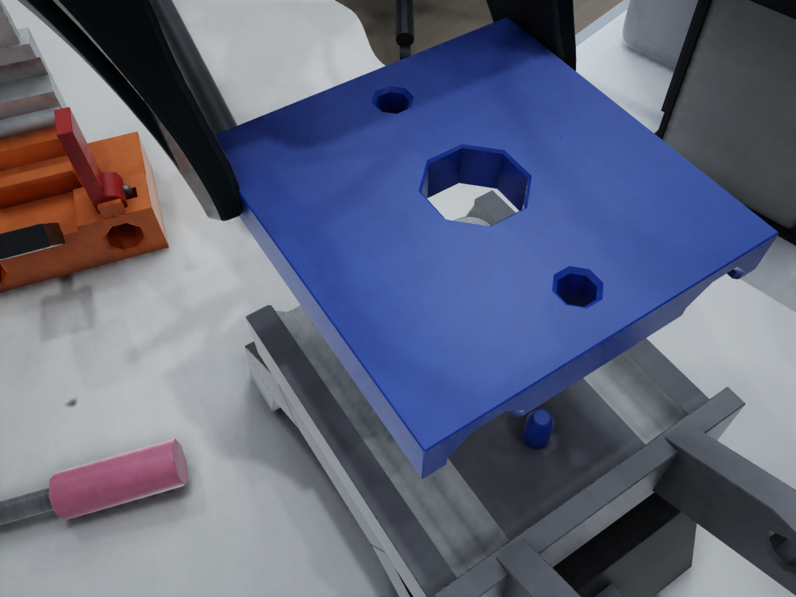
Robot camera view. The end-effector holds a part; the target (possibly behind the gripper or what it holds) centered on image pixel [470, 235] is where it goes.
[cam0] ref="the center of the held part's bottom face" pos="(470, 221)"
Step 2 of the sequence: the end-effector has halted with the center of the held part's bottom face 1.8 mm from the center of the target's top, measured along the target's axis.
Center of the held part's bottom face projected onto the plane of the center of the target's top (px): (470, 226)
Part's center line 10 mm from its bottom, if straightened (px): (473, 190)

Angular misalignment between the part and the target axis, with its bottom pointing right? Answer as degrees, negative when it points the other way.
-2

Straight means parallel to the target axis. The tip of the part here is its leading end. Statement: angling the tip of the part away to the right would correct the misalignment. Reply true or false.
true

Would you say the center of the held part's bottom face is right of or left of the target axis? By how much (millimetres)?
0.3 mm left

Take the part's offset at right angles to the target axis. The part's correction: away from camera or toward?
Toward the camera.
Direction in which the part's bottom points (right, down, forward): [0.00, 0.58, 0.81]
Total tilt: 2°
